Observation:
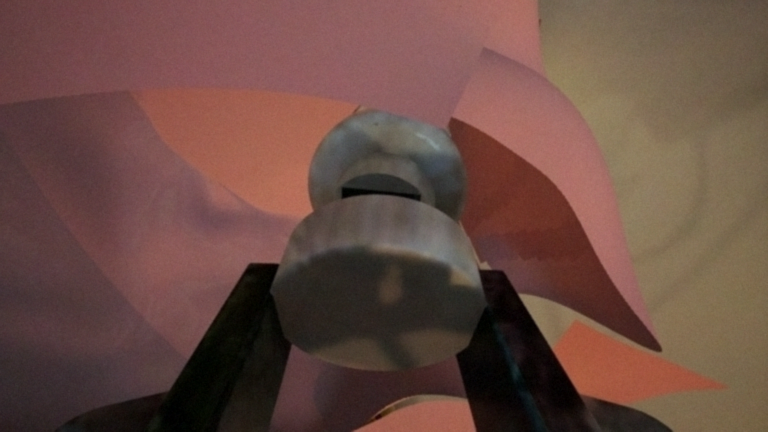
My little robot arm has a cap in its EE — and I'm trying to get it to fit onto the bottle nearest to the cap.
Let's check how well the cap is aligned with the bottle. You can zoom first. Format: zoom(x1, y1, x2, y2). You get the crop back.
zoom(230, 82, 580, 432)
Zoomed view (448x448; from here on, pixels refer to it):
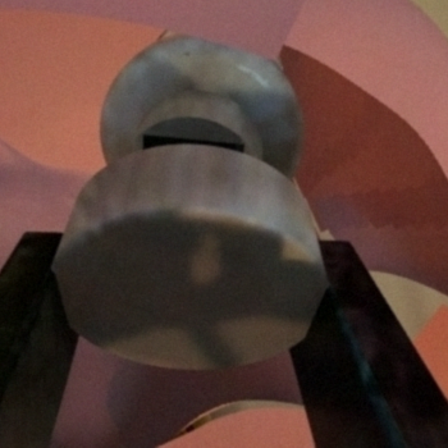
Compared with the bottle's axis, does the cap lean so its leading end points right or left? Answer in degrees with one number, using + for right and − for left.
-5
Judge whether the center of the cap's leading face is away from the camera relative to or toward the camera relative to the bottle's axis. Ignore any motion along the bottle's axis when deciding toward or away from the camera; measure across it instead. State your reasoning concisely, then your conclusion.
Leading end at (191, 240), bottle at (190, 184)
Gap along the axis ≈ 23.1 mm
Pushed straight on, it lands at (201, 176)
Its miss has a component of 9.7 px toward the camera
Scale that way ≈ 4.12 px/mm
Offset = 9.7 / 4.12 = 2.4 mm
Answer: toward
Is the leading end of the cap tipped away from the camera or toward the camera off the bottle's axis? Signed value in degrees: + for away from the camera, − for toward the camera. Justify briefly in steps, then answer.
If it were straight, the cap would be seen about 36° from end-on
It's seen about 49° from end-on
Its back end leans 49 - 36 = 13° away from the camera, so its leading end points toward the camera
Answer: -13
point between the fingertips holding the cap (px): (186, 283)
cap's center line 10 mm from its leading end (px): (188, 293)
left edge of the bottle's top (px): (119, 172)
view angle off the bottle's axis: 29°
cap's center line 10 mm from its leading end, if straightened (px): (185, 282)
